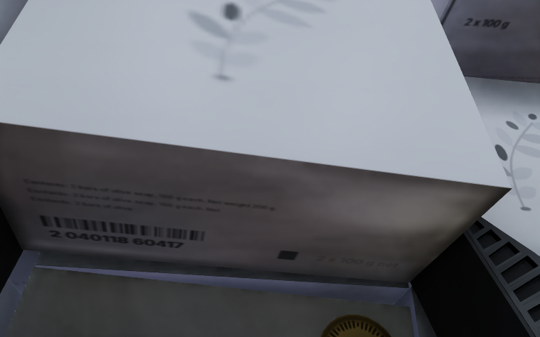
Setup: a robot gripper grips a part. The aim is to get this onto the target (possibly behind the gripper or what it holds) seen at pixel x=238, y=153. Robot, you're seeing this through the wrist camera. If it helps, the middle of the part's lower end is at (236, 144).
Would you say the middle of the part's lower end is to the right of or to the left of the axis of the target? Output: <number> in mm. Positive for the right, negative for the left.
-1.1
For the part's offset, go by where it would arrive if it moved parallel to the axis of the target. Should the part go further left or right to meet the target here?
right
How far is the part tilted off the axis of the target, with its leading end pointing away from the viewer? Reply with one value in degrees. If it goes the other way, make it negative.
-1
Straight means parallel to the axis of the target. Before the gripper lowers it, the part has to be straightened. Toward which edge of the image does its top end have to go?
Left
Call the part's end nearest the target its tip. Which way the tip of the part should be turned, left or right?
It should be turned to the right.
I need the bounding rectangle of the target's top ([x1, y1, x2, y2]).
[32, 52, 410, 289]
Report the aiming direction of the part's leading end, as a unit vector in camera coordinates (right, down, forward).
[-0.20, 0.61, 0.77]
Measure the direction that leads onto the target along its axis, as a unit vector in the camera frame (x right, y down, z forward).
[-0.14, 0.60, 0.78]
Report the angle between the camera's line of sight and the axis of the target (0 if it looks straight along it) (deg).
39
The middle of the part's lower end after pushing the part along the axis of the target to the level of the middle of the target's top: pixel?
(235, 153)
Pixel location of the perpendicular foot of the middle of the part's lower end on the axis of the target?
(239, 144)
